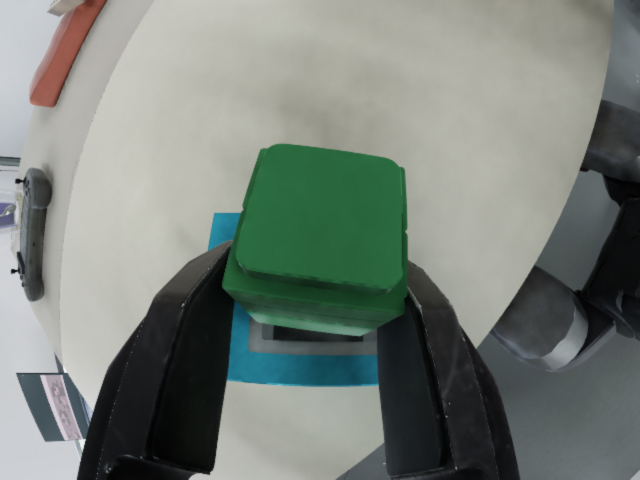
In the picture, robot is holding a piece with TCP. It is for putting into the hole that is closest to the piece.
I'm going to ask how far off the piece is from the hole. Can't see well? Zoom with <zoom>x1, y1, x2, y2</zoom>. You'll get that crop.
<zoom>200, 130, 410, 340</zoom>
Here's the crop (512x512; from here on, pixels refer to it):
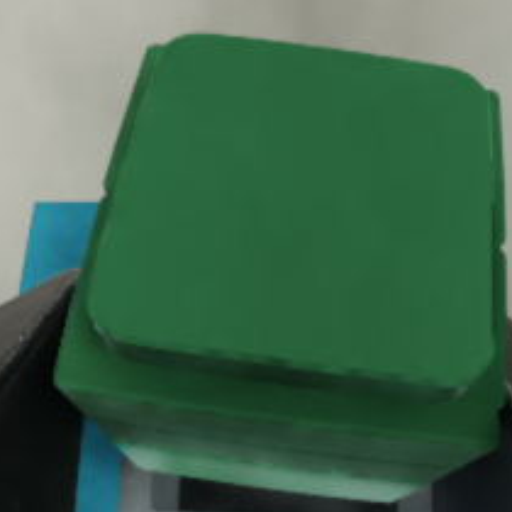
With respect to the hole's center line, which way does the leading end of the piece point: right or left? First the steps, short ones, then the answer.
Leading end at (281, 364)
30 mm back along its center line: (297, 263)
If it were straight, that would be at (283, 276)
The difference has a component of 13.9 px right
At about 11.68 px/mm, that's 13.9 / 11.68 = 1.2 mm
Its back end leans asin(1.2 / 30) = 2° that way, so its leading end points left
Final answer: Left
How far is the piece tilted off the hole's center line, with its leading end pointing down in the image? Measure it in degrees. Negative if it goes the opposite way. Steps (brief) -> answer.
Leading end at (281, 364)
30 mm back along its center line: (297, 263)
If it were straight, that would be at (283, 276)
The difference has a component of 12.7 px up in the image
At about 10.8 px/mm, that's 12.7 / 10.8 = 1.2 mm
Its back end leans asin(1.2 / 30) = 2° that way, so its leading end points down in the image
Final answer: +2
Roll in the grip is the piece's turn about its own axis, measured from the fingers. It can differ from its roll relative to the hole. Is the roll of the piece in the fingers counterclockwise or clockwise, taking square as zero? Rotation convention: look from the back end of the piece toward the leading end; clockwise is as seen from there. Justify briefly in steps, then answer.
Across its leading end, its midline runs from (158, 346) to (405, 380)
Square in the fingers, that would run from (157, 358) to (405, 368)
So it's rolled about 6° clockwise
Final answer: Clockwise
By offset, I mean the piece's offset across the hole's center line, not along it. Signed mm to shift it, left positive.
-1.5 mm
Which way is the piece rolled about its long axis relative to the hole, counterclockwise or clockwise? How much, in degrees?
6° clockwise
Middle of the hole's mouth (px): (292, 380)
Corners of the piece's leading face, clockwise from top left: (182, 237), (412, 269), (394, 503), (135, 468)
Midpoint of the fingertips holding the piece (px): (282, 287)
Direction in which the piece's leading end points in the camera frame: [-0.06, 0.42, 0.91]
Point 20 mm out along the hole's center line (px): (296, 339)
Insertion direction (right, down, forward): [-0.02, 0.38, 0.92]
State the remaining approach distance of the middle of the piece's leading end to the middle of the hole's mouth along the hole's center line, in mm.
Unclear from nearly end-on: about 0 to 11 mm. A side view would settle it.
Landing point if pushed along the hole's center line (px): (281, 379)
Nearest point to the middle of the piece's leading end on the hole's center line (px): (294, 365)
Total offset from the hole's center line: 1.5 mm
